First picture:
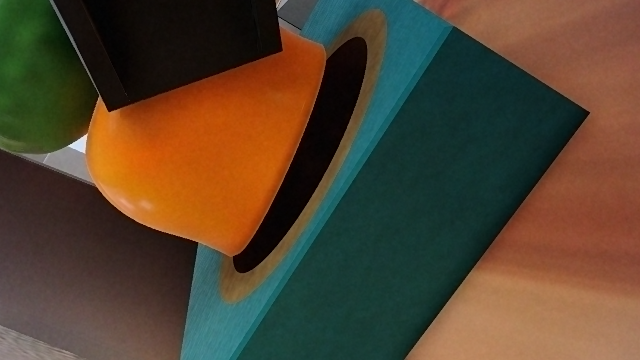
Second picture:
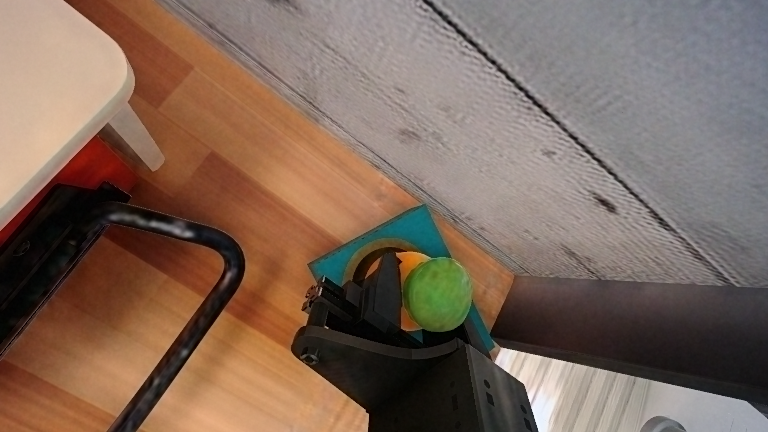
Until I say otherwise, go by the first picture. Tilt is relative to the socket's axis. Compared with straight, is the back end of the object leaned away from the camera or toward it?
Away from the camera
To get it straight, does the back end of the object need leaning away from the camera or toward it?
Toward the camera
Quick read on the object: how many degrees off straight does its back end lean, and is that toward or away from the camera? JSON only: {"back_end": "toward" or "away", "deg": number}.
{"back_end": "away", "deg": 5}
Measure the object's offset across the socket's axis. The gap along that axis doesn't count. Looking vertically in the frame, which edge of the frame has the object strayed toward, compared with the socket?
The bottom edge
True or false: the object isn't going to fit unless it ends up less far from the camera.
True
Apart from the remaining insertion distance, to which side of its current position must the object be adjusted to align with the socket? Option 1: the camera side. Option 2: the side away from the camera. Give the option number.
1
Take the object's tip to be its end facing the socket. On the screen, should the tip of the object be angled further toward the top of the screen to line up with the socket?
No
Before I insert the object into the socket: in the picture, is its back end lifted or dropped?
Dropped
